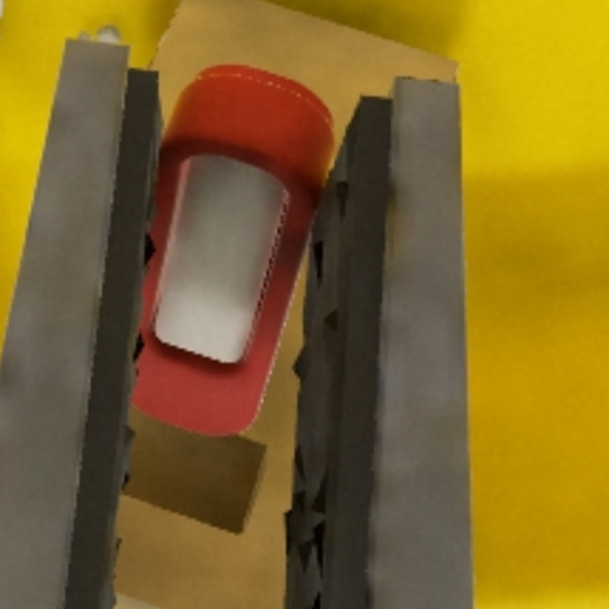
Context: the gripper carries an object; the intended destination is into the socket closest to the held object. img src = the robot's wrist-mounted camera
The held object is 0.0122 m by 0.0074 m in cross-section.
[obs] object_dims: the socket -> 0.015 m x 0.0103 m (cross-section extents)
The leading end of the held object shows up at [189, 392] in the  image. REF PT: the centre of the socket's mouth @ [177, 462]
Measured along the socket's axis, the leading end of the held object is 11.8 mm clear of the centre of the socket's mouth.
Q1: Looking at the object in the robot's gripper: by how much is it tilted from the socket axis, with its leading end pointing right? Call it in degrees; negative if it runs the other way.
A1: 0
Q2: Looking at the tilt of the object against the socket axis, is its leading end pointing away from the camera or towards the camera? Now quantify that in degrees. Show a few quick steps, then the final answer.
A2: Leading end at [189, 392]
30 mm back along its center line: [239, 180]
If it were straight, that would be at [252, 135]
The difference has a component of 43.6 px towards the camera
At about 9.42 px/mm, that's 43.6 / 9.42 = 4.6 mm
Its back end leans asin(4.6 / 30) = 9° that way, so its leading end points away from the camera
=> away, 9°
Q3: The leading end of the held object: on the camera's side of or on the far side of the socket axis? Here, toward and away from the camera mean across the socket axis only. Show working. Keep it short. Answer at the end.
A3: Leading end at [189, 392], socket at [177, 462]
Gap along the axis ≈ 11.8 mm
Pushed straight in, it lands at [168, 477]
Its miss has a component of 16.4 px towards the camera
Scale that way ≈ 9.22 px/mm
Offset = 16.4 / 9.22 = 1.8 mm
=> camera's side
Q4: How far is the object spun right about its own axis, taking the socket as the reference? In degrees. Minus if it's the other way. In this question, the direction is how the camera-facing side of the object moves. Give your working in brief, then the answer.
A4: Across its leading end, its midline runs from [136, 375] to [241, 409]
Matched to the socket, that would run from [137, 373] to [241, 410]
So it's rolled about 2° right
=> 2
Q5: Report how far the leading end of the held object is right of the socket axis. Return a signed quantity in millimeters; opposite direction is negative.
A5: -0.5
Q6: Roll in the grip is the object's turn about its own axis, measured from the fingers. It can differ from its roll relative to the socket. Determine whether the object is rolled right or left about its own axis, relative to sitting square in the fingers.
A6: left
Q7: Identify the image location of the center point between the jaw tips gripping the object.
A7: [243, 150]
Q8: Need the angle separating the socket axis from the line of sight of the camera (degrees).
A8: 38°
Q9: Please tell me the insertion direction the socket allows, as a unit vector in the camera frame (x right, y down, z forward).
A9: [-0.14, 0.75, 0.65]
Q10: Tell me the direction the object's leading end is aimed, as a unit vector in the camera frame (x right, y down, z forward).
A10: [-0.10, 0.64, 0.76]
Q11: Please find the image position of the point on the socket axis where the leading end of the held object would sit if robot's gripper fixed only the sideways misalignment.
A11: [198, 377]
